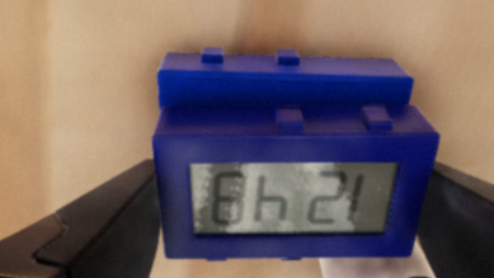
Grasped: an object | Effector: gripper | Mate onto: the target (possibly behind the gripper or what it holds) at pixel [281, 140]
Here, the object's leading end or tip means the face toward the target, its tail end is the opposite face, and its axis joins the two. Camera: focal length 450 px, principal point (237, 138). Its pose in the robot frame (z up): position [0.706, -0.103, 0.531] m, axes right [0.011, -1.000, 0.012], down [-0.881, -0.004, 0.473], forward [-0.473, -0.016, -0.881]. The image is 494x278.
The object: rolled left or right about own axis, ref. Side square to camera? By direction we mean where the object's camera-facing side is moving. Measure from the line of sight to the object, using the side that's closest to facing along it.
Right

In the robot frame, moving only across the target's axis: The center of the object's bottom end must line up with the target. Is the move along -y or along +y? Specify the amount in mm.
+y, 1.3 mm

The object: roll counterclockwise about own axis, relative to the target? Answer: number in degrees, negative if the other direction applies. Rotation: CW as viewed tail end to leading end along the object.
2

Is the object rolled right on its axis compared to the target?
No
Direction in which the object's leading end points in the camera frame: [-0.01, -0.48, 0.88]
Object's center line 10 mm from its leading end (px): (289, 189)

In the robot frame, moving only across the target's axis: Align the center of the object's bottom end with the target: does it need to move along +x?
Yes

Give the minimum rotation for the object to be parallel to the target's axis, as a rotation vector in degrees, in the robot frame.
[0, 1, 0]
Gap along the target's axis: 0.9 mm

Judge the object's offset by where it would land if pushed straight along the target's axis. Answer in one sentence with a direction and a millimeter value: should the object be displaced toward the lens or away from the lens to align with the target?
It should be displaced 6.7 mm toward the lens.
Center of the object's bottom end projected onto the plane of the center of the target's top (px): (285, 164)

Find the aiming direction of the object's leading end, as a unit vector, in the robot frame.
[0.01, 0.00, -1.00]
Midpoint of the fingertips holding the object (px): (286, 185)
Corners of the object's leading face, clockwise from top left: (160, 104), (416, 103), (392, 218), (171, 220)

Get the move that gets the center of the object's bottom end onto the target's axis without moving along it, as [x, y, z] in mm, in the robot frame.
[6.6, 1.3, 0.0]
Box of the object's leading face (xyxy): [160, 103, 416, 220]
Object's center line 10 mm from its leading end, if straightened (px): (290, 189)
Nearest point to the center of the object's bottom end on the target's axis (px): (281, 142)
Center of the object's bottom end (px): (285, 165)

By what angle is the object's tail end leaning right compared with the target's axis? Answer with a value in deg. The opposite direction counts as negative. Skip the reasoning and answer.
0

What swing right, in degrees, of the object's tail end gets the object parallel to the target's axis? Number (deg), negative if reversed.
0
